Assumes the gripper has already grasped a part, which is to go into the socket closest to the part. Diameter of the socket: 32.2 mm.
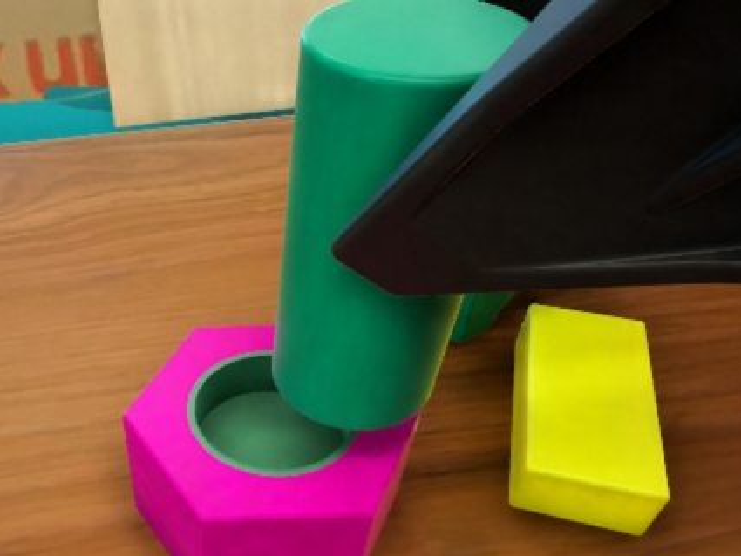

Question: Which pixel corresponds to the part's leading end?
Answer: [351, 373]
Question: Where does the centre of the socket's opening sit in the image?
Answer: [273, 408]
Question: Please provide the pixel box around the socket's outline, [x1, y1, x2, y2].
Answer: [194, 355, 352, 469]
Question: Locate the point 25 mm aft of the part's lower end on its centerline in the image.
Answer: [370, 263]
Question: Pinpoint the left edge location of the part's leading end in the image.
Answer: [272, 364]
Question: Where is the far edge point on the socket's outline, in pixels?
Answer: [282, 355]
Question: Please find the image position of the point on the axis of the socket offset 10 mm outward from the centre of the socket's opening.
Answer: [275, 373]
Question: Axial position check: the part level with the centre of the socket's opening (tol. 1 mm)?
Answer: No
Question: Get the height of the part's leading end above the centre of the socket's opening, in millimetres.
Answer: 12.2
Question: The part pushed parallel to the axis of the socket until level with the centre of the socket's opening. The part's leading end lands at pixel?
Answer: [342, 417]
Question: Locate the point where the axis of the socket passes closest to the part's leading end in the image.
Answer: [276, 364]
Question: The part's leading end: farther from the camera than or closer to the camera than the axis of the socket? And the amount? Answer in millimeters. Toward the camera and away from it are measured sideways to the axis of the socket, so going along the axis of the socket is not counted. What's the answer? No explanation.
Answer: 0.0 mm
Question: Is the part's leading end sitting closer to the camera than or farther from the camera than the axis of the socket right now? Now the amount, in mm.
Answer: 0.0 mm
